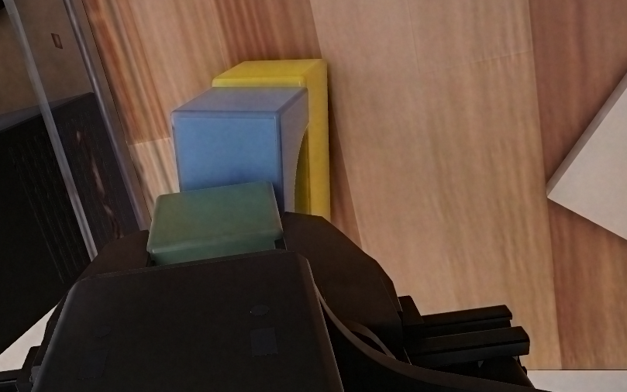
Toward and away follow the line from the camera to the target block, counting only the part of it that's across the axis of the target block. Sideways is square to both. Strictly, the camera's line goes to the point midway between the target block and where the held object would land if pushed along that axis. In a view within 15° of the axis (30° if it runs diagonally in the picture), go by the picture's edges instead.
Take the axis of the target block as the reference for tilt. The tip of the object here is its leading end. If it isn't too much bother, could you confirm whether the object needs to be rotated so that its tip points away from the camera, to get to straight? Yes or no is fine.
No

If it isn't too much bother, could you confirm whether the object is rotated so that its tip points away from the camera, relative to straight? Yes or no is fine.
Yes

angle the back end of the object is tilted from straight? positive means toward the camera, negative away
+13°

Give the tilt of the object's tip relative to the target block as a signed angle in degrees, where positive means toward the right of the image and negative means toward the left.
-18°

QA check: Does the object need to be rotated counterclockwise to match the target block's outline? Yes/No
No
